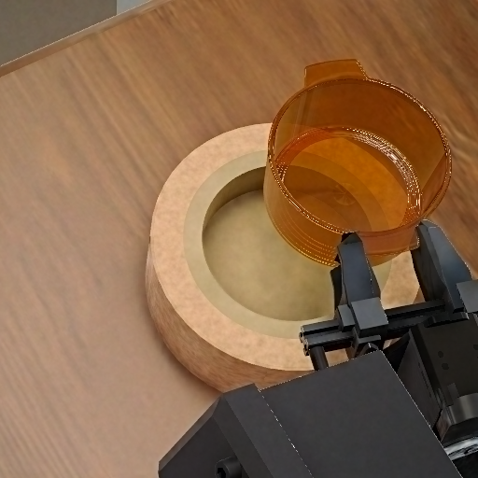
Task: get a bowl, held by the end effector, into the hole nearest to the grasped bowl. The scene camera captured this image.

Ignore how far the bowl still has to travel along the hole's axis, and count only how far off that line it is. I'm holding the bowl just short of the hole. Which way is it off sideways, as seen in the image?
Right.
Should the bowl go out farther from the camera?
No
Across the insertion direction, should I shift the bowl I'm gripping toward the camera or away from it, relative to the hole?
I should shift it toward the camera.
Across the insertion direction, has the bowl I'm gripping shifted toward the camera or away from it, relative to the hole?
It has shifted away from the camera.
